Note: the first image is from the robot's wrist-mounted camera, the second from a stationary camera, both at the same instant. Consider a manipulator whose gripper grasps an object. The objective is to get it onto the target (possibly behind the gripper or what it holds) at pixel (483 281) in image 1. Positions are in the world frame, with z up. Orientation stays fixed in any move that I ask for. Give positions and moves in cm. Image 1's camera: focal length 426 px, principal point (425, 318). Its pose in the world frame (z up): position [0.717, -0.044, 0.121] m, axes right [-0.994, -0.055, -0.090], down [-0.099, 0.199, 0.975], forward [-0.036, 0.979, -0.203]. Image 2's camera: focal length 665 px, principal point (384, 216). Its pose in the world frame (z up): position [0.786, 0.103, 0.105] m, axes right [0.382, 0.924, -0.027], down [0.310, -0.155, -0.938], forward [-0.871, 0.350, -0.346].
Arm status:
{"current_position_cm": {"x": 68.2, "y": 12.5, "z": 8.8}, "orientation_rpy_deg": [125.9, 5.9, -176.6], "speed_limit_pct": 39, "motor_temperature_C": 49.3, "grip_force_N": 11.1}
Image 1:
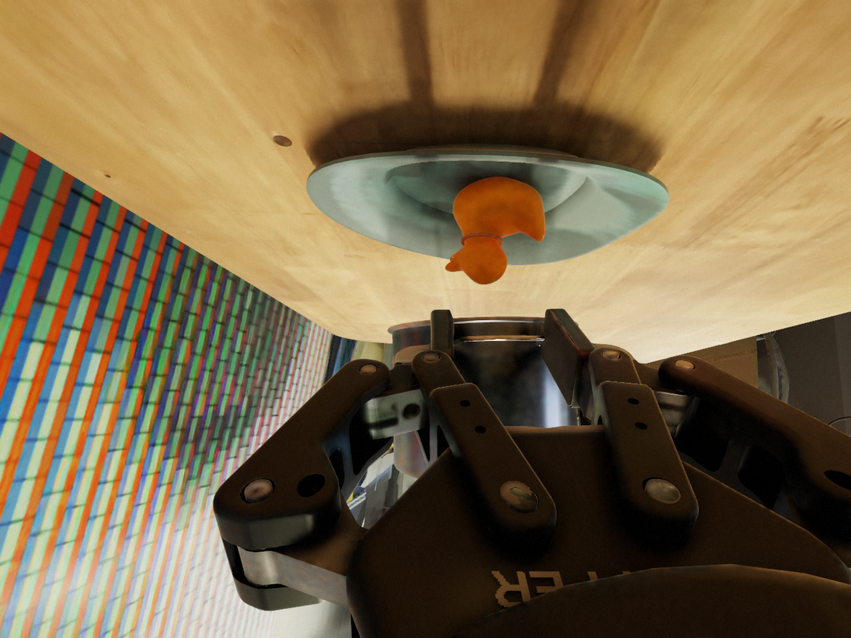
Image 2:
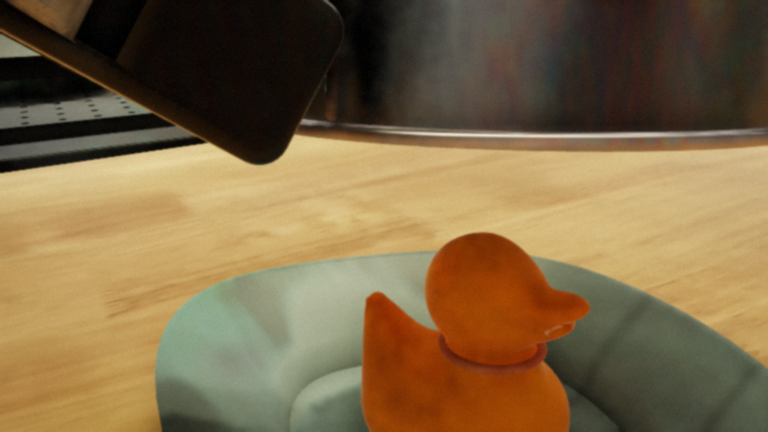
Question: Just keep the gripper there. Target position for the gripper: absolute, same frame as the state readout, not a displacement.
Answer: {"x": 68.2, "y": 12.5, "z": 8.8}
